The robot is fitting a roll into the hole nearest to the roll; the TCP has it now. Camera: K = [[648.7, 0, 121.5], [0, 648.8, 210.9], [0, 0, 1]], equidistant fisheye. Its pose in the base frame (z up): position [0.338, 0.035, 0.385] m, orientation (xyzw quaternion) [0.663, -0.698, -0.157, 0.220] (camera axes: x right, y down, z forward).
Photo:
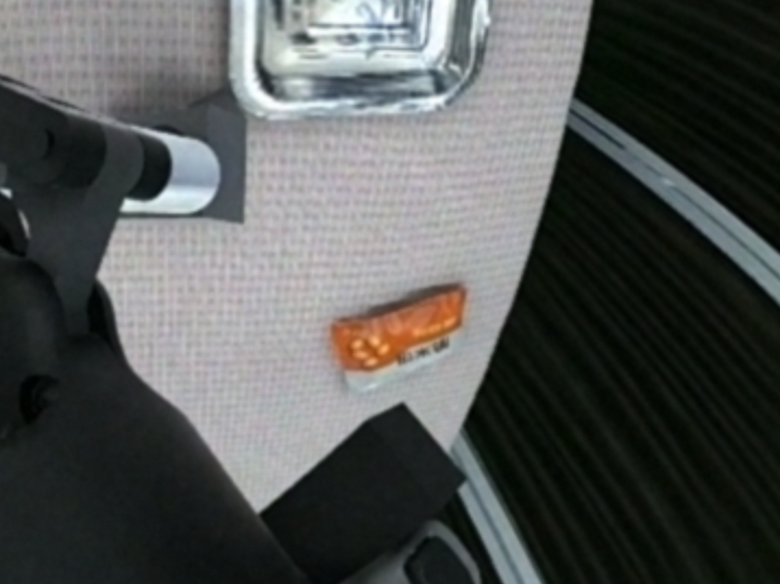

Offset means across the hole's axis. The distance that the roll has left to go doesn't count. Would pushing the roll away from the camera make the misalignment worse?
No
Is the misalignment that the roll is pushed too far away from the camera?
No
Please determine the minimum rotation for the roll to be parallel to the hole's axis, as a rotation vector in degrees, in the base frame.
[-8, 5, 0]
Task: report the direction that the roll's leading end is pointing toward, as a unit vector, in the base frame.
[-0.43, -0.65, -0.63]
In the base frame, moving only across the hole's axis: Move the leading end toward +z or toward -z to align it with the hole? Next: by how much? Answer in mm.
20.8 mm -z
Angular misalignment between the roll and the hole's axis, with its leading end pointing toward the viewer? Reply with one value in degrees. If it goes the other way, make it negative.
-8
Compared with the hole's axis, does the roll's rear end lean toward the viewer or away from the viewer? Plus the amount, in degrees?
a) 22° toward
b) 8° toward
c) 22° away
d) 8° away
b
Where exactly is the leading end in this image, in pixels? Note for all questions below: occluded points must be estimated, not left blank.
(188, 175)
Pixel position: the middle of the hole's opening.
(159, 160)
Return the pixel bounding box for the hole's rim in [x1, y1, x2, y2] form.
[132, 124, 188, 196]
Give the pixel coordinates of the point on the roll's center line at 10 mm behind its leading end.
(178, 174)
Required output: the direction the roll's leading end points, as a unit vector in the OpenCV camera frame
[0.59, 0.00, 0.81]
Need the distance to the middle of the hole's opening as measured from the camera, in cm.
35.5 cm
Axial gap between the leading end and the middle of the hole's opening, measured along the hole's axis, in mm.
3.3 mm
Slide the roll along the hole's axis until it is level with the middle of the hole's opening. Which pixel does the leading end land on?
(192, 176)
